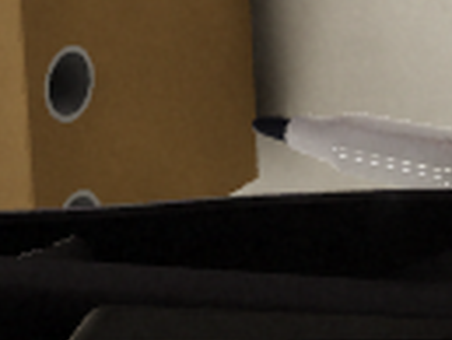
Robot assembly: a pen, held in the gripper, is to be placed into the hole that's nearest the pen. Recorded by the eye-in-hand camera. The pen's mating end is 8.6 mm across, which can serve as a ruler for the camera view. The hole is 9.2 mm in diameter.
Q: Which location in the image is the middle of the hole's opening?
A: (69, 83)
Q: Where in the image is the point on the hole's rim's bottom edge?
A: (64, 116)
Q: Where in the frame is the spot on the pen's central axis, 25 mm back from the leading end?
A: (407, 154)
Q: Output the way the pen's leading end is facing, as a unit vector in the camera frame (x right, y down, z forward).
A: [-0.84, -0.06, 0.54]
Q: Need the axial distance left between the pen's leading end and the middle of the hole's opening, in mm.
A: 31.0 mm
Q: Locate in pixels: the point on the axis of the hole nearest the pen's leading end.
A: (251, 104)
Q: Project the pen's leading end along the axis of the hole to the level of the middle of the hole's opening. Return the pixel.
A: (72, 101)
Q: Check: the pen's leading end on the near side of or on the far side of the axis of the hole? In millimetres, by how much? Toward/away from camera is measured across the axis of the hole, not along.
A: Far side, 1.3 mm
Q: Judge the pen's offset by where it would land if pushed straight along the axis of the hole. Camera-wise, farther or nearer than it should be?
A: Farther
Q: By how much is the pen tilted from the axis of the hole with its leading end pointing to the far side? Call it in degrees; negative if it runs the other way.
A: +5
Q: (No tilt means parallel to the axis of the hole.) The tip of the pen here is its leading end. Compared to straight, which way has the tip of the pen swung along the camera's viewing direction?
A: Away from the camera
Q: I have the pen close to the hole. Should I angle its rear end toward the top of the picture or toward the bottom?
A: Top
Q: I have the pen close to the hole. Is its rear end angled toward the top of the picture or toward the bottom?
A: Bottom
